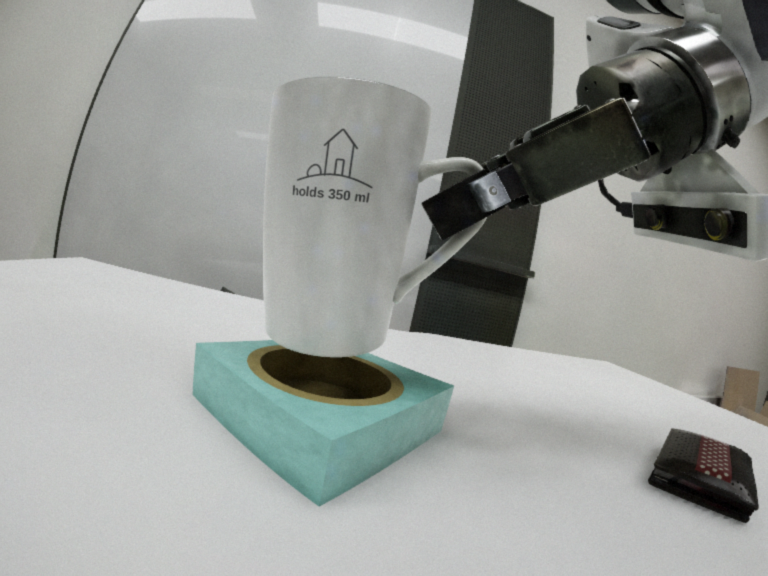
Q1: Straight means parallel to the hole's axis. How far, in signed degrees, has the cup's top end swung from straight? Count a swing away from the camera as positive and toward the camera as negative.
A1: -10°
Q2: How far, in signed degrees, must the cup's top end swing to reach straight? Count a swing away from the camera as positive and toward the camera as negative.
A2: +10°
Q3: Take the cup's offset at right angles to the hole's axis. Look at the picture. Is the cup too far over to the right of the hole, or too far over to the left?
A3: left
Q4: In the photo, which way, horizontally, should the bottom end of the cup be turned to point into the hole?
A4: Left
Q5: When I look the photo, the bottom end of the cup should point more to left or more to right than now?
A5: left
